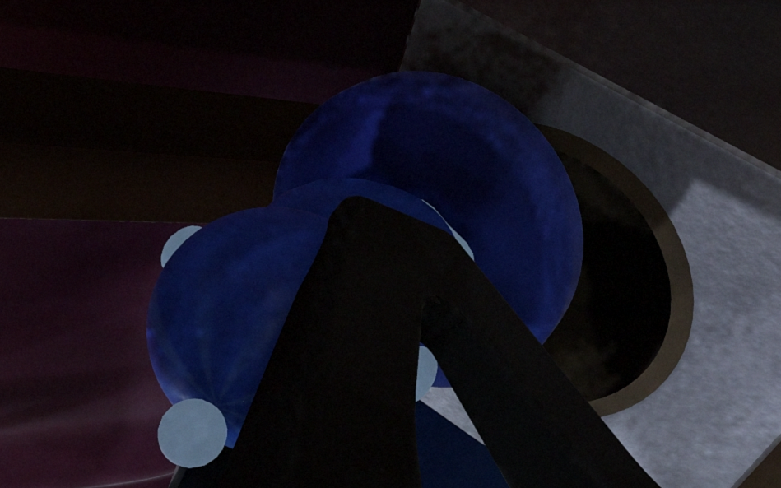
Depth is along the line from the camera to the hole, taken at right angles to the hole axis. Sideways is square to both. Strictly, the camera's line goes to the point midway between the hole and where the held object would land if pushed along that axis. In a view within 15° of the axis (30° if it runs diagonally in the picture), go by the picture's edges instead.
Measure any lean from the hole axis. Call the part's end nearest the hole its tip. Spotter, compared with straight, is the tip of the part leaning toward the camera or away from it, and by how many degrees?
Away from the camera, 7.5°

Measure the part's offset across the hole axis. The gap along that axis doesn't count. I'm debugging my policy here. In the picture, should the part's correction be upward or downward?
Downward

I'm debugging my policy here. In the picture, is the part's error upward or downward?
Upward

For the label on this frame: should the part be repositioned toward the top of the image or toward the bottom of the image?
Bottom
